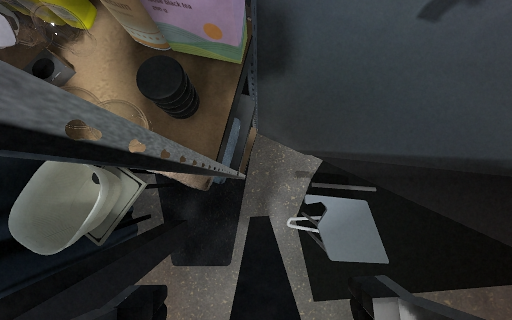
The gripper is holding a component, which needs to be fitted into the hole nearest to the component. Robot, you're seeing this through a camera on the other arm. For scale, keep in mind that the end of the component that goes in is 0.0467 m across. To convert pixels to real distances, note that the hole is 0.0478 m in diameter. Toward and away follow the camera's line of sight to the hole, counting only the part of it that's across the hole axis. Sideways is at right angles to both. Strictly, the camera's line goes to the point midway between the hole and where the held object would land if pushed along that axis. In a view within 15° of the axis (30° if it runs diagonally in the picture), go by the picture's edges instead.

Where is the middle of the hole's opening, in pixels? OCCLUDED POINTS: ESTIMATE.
(43, 68)
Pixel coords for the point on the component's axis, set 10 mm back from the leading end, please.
(18, 34)
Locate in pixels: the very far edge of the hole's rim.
(34, 63)
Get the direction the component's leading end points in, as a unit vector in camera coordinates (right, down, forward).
[-0.08, 0.12, 0.99]
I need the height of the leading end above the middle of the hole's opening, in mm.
52.2 mm
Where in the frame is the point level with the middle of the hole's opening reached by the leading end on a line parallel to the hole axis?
(57, 57)
